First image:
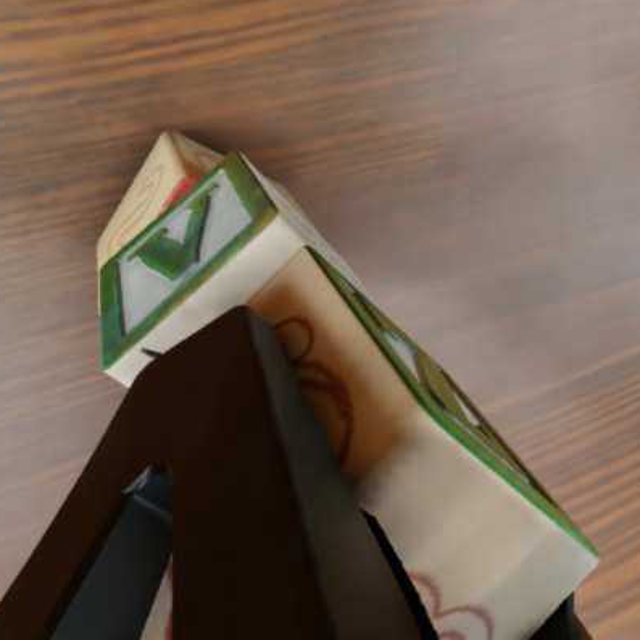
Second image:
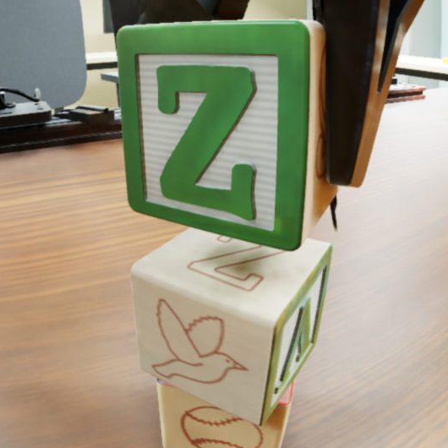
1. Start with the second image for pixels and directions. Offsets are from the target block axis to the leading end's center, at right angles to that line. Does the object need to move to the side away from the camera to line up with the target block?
Yes

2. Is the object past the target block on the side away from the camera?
No

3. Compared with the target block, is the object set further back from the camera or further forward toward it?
Further forward

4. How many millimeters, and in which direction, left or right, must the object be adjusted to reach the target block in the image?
1.4 mm, left

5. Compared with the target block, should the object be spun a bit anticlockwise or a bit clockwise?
clockwise

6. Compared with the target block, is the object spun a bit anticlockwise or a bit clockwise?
anticlockwise

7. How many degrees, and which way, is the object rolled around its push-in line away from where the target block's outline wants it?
2° counterclockwise.
